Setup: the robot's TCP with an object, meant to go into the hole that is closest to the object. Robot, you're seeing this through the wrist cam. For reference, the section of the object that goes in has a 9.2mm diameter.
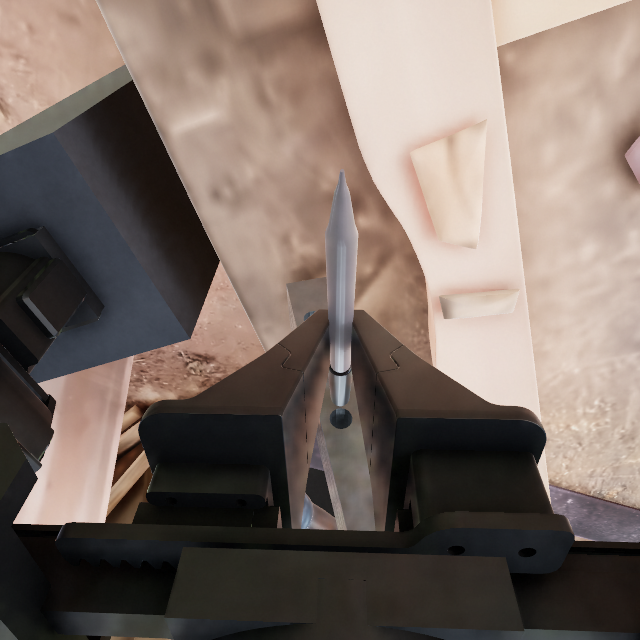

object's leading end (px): (340, 398)
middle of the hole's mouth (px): (340, 418)
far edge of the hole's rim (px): (341, 408)
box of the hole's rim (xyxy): [329, 408, 352, 429]
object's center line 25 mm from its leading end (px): (340, 379)
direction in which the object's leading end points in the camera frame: [0.03, 0.44, 0.90]
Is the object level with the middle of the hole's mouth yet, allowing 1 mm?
no
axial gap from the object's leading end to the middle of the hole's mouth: 8 mm
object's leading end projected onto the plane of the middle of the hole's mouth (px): (339, 407)
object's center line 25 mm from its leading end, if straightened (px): (341, 367)
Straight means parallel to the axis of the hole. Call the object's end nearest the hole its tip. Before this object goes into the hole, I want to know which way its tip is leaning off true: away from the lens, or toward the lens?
Away from the lens
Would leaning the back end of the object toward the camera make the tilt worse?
Yes
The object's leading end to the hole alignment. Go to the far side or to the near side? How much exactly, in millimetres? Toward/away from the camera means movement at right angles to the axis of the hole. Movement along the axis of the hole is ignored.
near side, 6 mm
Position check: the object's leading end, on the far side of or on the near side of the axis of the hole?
far side
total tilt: 12.6°
